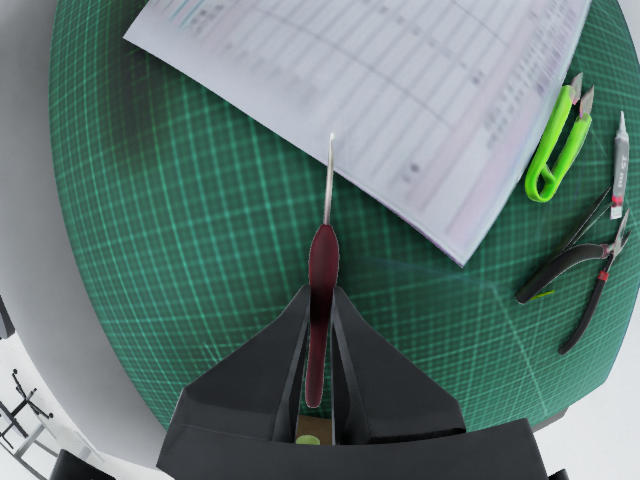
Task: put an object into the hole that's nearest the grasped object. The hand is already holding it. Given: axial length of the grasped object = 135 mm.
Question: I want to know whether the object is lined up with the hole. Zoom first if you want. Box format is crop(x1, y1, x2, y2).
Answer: crop(250, 360, 360, 470)
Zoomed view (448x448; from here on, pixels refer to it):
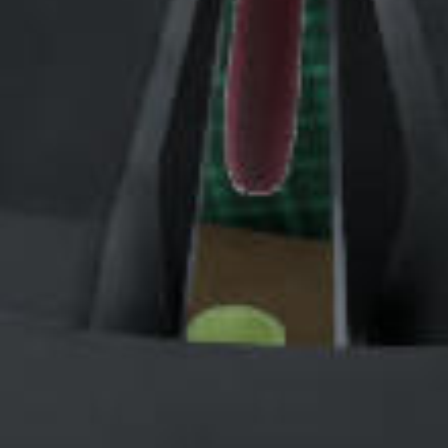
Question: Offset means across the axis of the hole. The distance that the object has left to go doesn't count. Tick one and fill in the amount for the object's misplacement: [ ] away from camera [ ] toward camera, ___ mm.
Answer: Away from camera, 7 mm
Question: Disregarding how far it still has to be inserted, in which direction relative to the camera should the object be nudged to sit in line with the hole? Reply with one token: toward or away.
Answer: toward
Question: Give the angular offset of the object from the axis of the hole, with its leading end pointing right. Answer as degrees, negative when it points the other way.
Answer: -1
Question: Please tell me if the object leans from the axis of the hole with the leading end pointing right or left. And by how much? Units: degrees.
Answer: left, 1°
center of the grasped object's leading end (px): [256, 186]
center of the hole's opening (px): [235, 337]
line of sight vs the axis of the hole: 32°
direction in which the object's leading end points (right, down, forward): [-0.06, 0.96, 0.26]
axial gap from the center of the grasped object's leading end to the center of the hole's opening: 29 mm
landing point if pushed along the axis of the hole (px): [250, 302]
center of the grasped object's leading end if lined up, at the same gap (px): [240, 223]
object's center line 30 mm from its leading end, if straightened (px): [264, 28]
